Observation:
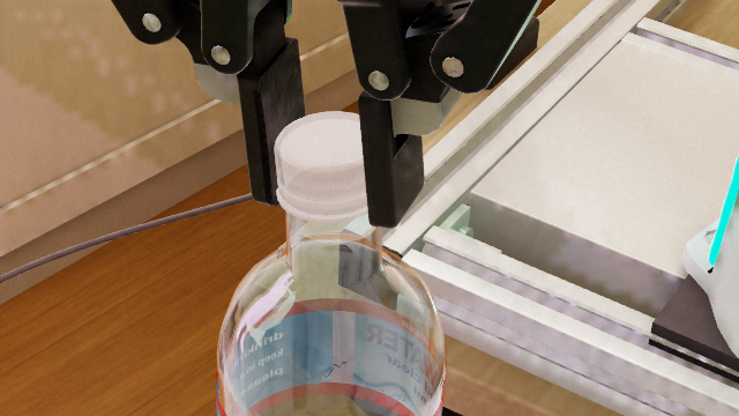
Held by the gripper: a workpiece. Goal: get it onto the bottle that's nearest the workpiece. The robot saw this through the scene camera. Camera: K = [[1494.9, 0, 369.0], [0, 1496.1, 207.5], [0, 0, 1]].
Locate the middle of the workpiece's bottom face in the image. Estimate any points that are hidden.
(333, 189)

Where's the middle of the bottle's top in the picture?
(335, 212)

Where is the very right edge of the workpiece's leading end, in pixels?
(391, 185)

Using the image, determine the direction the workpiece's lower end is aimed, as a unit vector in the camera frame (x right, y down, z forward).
[0.07, 0.81, 0.58]

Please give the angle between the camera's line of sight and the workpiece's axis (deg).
56

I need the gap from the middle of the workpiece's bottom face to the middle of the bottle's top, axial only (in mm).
8.6

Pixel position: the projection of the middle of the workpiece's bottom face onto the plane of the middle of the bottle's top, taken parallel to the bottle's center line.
(333, 216)

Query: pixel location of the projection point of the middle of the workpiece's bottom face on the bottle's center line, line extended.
(335, 185)

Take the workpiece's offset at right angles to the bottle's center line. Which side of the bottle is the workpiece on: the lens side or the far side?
the lens side

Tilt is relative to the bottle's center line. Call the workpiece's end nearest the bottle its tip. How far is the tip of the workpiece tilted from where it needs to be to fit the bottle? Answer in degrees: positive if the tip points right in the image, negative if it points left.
+6°

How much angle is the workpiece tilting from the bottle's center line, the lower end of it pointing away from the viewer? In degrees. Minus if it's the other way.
-3

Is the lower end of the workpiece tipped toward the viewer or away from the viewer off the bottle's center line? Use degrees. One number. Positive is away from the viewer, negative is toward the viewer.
-3
